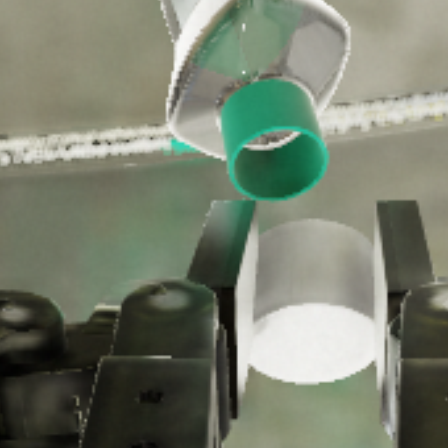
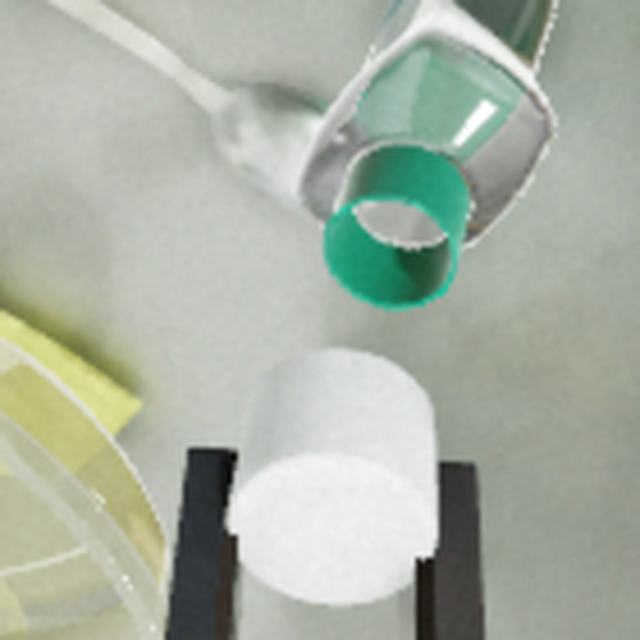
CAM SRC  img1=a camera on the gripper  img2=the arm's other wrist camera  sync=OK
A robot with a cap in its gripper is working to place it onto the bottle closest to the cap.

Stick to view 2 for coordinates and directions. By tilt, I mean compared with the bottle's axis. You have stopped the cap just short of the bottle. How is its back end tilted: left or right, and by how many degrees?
Right, 9°
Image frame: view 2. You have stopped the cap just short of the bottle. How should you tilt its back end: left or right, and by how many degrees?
Left, 9°
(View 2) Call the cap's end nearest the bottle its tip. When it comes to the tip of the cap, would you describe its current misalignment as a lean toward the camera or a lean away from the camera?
Away
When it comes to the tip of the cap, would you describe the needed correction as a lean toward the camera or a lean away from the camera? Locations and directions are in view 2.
Toward
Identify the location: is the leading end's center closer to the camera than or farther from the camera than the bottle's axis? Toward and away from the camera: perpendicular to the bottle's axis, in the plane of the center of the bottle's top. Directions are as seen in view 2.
Farther
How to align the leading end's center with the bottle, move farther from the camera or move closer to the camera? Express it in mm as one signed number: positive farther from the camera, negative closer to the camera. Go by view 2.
-4.3
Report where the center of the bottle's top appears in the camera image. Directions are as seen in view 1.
(278, 165)
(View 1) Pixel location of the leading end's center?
(309, 263)
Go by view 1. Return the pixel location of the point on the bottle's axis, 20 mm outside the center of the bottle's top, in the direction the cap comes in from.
(296, 235)
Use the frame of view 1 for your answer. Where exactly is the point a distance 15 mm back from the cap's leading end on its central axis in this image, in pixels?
(311, 331)
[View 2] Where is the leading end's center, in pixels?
(339, 423)
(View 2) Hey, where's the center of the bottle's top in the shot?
(389, 254)
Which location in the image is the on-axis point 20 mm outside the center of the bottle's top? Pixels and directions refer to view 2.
(362, 339)
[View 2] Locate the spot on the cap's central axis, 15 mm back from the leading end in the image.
(332, 514)
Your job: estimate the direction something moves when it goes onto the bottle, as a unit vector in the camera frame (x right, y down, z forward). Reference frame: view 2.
[0.25, -0.51, 0.83]
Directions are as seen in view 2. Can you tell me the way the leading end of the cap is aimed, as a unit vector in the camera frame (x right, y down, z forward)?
[0.09, -0.49, 0.87]
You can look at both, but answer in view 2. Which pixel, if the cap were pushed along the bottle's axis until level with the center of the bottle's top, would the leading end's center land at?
(385, 278)
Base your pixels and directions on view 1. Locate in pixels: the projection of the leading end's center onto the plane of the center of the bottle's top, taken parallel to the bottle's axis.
(279, 148)
